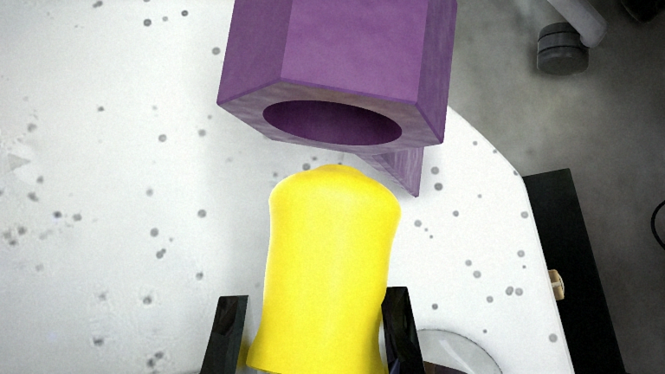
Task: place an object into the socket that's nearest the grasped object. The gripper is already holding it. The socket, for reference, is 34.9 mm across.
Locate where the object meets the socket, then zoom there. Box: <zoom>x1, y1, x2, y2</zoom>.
<zoom>140, 0, 510, 370</zoom>
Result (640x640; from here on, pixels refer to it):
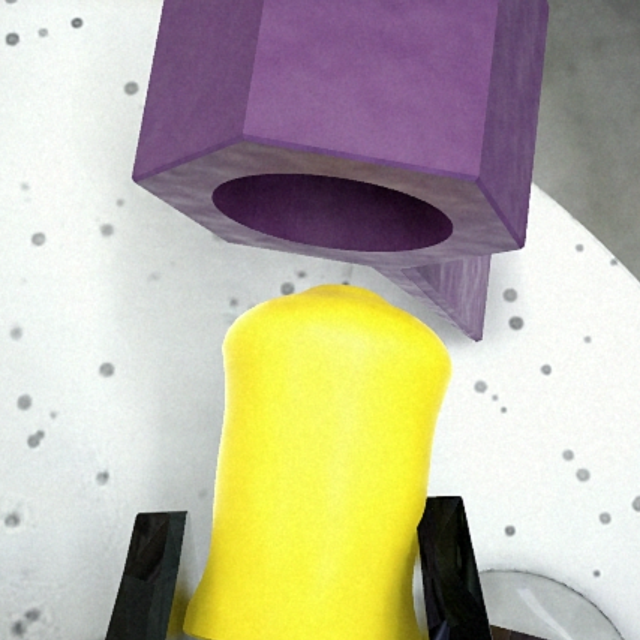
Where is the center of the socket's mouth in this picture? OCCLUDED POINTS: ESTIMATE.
[332, 216]
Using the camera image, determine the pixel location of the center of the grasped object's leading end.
[346, 289]
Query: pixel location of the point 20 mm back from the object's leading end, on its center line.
[328, 426]
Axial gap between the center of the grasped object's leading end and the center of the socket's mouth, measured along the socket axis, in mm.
9.8 mm
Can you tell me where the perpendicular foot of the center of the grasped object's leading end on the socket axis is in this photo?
[323, 282]
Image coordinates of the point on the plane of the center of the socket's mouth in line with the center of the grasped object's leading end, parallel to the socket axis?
[355, 224]
